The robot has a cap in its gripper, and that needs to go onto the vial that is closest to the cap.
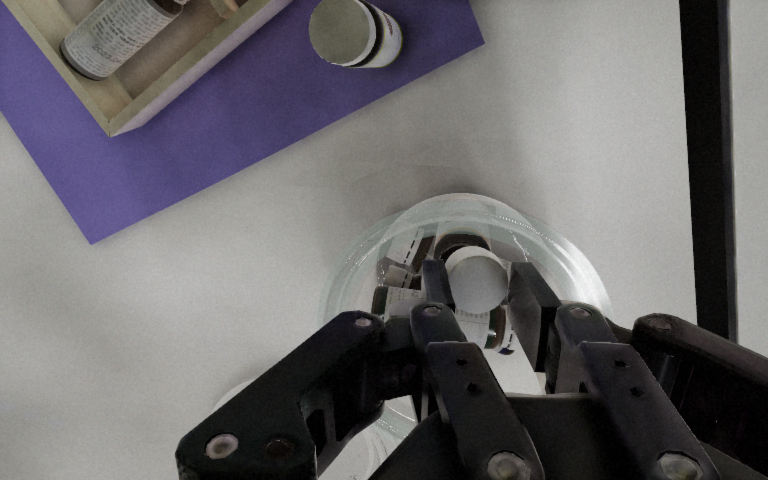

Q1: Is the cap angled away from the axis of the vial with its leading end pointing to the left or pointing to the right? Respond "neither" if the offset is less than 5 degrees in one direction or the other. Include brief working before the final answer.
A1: Leading end at (471, 273)
10 mm back along its center line: (475, 281)
If it were straight, that would be at (471, 284)
The difference has a component of 4.3 px to the right
At about 2.94 px/mm, that's 4.3 / 2.94 = 1.5 mm
Its tail end leans asin(1.5 / 10) = 9° that way, so its leading end points to the left
Answer: Left
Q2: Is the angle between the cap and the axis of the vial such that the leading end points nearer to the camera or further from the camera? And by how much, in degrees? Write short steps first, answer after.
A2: Leading end at (471, 273)
10 mm back along its center line: (475, 281)
If it were straight, that would be at (471, 284)
The difference has a component of 2.8 px nearer to the camera
At about 2.63 px/mm, that's 2.8 / 2.63 = 1.1 mm
Its tail end leans asin(1.1 / 10) = 6° that way, so its leading end points further from the camera
Answer: Further, 6 degrees
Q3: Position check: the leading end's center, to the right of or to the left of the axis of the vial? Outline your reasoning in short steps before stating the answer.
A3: Leading end at (471, 273), vial at (461, 267)
Gap along the axis ≈ 13.4 mm
Pushed straight on, it lands at (470, 259)
Its miss has a component of 9.0 px to the right
Scale that way ≈ 2.58 px/mm
Offset = 9.0 / 2.58 = 3.5 mm
Answer: Right
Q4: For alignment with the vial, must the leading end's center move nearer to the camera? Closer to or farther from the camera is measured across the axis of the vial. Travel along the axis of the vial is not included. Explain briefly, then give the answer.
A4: Leading end at (471, 273), vial at (461, 267)
Gap along the axis ≈ 13.4 mm
Pushed straight on, it lands at (470, 259)
Its miss has a component of 8.0 px nearer to the camera
Scale that way ≈ 2.35 px/mm
Offset = 8.0 / 2.35 = 3.4 mm
Answer: No
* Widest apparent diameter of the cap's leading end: 57 px
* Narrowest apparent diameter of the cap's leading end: 53 px
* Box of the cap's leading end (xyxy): [443, 246, 499, 299]
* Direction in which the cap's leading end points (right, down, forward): [0.02, -0.24, 0.97]
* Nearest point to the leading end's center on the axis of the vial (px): (461, 281)
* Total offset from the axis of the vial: 4.9 mm
